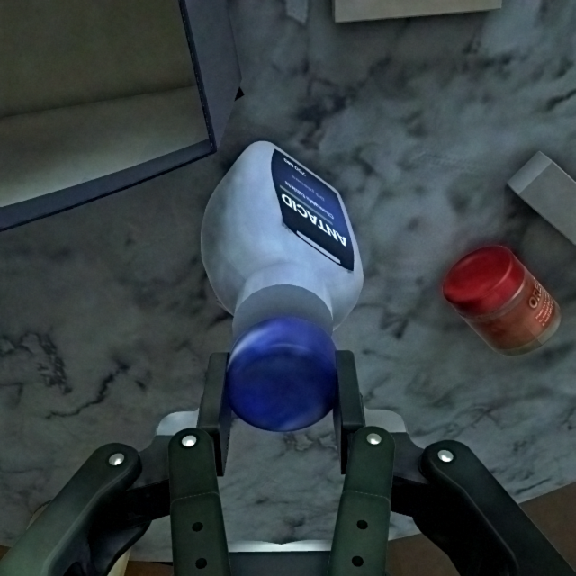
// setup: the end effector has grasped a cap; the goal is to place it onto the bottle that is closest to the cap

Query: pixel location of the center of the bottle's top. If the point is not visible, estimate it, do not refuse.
(283, 329)
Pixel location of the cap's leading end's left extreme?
(228, 362)
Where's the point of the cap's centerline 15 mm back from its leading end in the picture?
(283, 390)
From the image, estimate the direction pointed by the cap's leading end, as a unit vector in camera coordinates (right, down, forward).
[-0.01, -0.52, 0.85]
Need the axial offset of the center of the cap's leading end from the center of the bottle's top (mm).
6.7 mm
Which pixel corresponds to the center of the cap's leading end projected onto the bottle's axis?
(283, 340)
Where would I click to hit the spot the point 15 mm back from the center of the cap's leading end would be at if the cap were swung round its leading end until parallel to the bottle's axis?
(283, 389)
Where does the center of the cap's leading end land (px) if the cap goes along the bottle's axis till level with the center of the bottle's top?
(283, 350)
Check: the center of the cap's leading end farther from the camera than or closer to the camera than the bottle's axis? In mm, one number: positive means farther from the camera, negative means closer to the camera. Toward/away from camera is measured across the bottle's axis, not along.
9.3
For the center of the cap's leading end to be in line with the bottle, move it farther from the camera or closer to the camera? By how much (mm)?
closer, 9.3 mm
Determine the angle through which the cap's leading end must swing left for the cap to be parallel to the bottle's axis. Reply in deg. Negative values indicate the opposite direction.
0.3
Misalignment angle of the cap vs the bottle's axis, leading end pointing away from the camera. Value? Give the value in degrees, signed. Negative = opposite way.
-0.6
